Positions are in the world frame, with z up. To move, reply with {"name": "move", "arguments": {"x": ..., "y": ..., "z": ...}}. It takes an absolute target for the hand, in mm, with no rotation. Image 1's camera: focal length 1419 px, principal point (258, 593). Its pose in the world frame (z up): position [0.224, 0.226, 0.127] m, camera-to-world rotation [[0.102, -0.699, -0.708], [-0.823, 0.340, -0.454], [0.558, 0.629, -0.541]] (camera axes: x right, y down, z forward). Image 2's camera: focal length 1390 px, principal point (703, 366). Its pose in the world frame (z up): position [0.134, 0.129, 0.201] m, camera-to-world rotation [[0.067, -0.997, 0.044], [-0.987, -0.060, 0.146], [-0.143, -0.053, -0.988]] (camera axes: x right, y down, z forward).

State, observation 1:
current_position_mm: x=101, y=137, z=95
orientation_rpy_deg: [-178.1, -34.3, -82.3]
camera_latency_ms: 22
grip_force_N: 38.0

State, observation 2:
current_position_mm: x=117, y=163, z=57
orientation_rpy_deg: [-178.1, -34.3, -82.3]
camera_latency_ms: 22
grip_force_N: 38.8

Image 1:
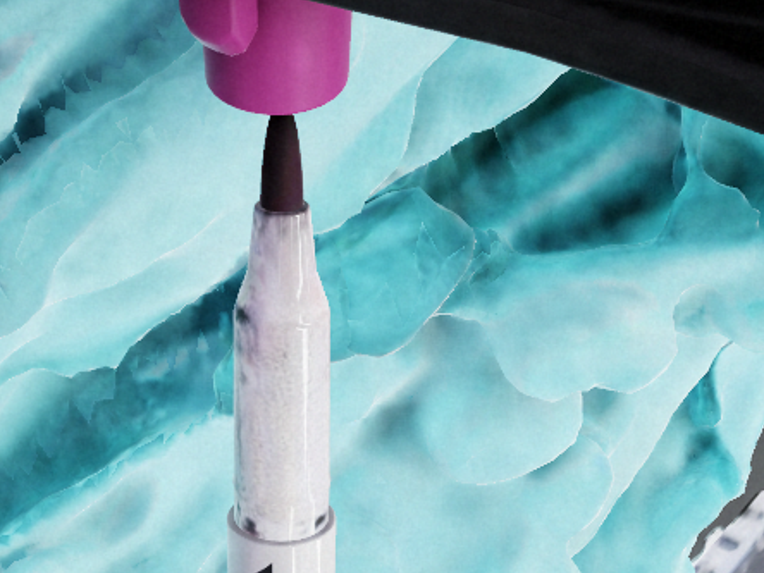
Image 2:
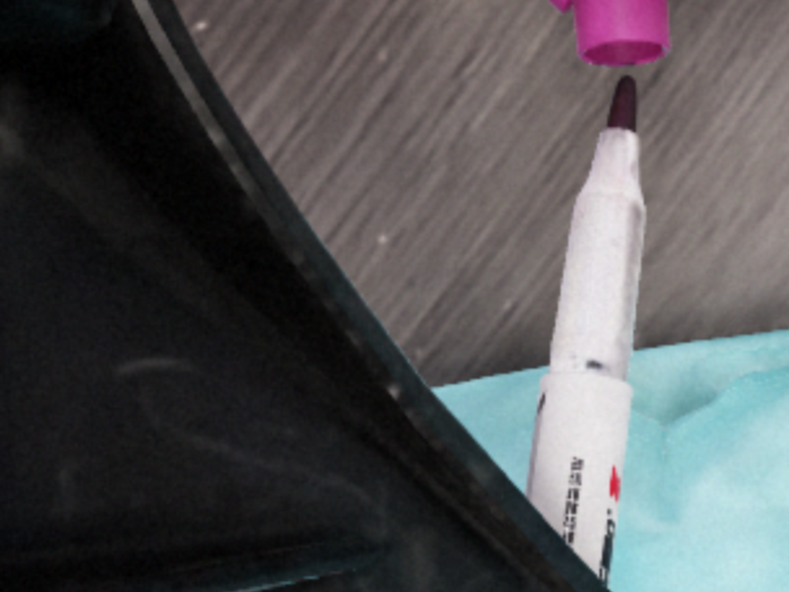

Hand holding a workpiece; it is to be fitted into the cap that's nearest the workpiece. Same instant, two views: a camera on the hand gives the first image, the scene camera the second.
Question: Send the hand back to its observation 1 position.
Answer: {"name": "move", "arguments": {"x": 101, "y": 137, "z": 95}}
